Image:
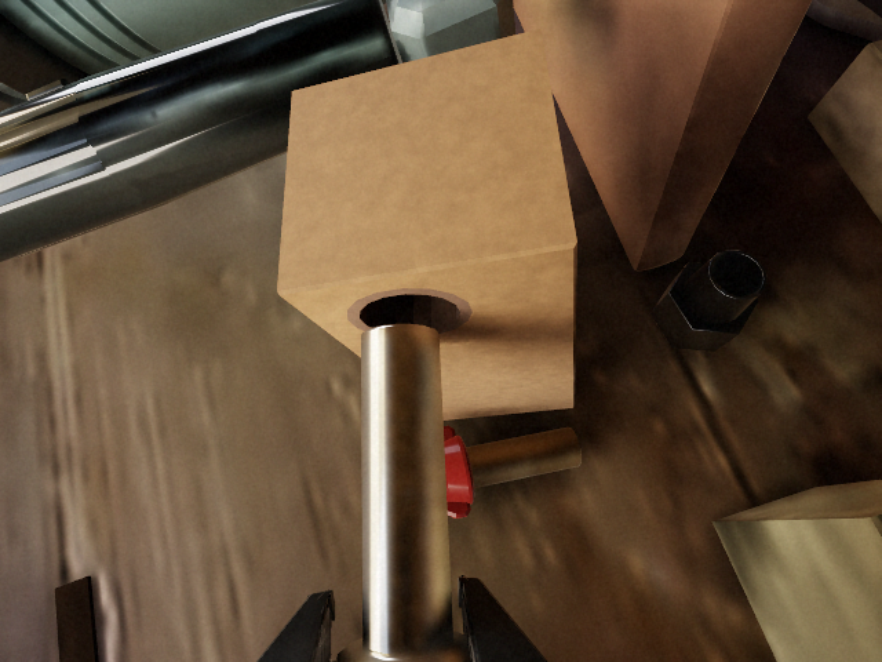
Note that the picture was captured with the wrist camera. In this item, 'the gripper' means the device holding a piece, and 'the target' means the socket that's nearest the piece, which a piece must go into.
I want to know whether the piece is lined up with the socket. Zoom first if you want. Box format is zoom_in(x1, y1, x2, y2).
zoom_in(130, 182, 610, 662)
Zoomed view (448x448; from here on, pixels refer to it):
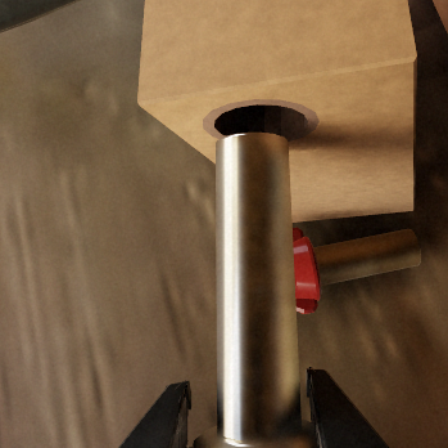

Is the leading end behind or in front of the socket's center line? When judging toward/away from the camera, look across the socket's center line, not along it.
behind

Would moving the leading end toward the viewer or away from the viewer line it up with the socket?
toward

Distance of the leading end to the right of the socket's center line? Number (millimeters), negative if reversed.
-1.6

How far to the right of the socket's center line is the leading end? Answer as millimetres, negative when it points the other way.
-1.6

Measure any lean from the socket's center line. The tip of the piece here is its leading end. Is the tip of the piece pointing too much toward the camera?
Yes

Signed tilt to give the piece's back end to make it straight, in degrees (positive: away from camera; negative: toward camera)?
-6°

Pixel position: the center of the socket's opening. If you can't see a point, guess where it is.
(261, 124)

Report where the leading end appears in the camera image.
(251, 141)

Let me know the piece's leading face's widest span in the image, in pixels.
73 px

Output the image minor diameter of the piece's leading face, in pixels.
19 px

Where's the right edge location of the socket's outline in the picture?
(307, 123)

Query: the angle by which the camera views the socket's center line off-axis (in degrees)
67°

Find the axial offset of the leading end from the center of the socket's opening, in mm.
1.8 mm

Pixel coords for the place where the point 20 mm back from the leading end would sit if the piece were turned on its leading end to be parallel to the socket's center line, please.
(254, 266)

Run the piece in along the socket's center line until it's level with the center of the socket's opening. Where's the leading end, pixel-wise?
(251, 131)
